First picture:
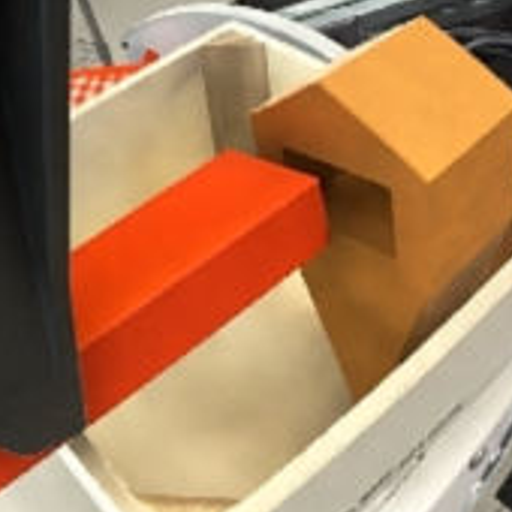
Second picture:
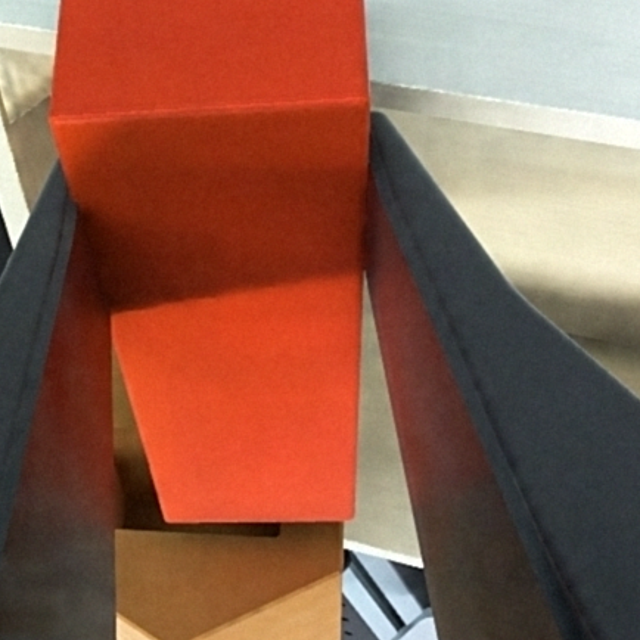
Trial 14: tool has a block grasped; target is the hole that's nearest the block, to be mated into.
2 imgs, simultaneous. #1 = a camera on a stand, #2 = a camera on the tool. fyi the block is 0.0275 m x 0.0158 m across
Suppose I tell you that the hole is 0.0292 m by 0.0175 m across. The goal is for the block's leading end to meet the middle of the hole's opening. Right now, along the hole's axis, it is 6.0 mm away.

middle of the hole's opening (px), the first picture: [338, 200]
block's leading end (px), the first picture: [279, 193]
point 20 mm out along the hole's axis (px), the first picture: [270, 253]
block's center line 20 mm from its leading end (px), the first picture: [209, 242]
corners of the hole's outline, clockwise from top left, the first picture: [281, 145], [390, 188], [396, 260], [294, 211]
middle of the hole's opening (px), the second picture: [187, 480]
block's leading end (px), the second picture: [258, 473]
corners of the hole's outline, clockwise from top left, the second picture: [102, 426], [286, 433], [280, 537], [88, 527]
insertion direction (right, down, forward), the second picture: [0.15, 0.50, 0.85]
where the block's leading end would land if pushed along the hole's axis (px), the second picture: [260, 491]
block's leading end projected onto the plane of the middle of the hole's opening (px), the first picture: [298, 179]
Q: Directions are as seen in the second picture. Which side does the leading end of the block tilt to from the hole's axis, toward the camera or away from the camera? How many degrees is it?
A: 1.0° away
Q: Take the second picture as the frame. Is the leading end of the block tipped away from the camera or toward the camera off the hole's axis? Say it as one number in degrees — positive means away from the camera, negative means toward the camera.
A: 1.0
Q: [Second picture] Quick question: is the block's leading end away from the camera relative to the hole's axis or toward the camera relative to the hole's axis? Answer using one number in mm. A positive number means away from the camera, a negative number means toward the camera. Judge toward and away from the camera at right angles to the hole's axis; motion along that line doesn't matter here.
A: -4
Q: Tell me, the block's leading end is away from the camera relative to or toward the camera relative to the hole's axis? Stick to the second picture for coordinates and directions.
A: toward
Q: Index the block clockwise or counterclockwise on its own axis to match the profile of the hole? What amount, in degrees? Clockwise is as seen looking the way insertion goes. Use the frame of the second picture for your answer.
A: 3.7° clockwise
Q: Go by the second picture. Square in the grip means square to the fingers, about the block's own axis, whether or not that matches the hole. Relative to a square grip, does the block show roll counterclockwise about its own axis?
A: no
